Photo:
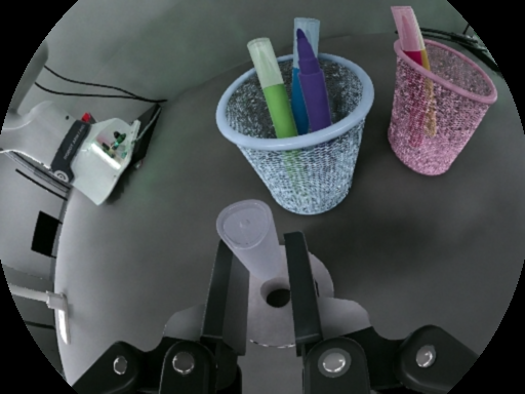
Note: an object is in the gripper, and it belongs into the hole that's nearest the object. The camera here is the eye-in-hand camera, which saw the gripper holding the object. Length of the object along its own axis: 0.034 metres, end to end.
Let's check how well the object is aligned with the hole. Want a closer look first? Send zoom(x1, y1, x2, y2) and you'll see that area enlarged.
zoom(170, 170, 330, 330)
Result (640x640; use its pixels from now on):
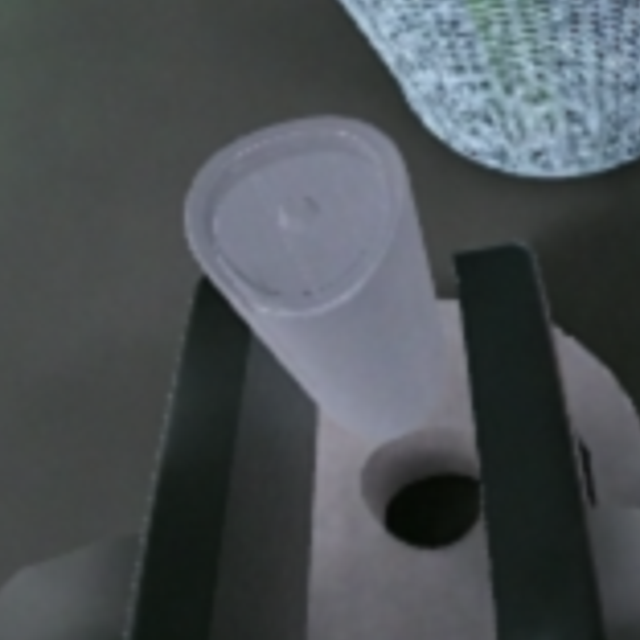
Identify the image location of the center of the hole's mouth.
(427,484)
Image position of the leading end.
(377,369)
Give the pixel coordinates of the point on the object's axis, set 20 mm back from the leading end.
(338,293)
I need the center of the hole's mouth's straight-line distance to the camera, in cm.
10.3 cm
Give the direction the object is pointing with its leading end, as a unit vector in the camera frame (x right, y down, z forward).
[0.17, 0.62, 0.77]
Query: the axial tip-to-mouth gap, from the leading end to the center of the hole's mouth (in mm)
27.4
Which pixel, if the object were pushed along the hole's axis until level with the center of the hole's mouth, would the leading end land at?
(411,456)
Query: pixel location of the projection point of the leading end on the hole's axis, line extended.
(397,405)
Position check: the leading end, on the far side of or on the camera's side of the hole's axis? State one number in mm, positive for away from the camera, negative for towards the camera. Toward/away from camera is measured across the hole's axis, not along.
4.8
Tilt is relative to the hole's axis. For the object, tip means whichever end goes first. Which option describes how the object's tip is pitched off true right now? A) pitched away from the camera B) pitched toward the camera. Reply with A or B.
A
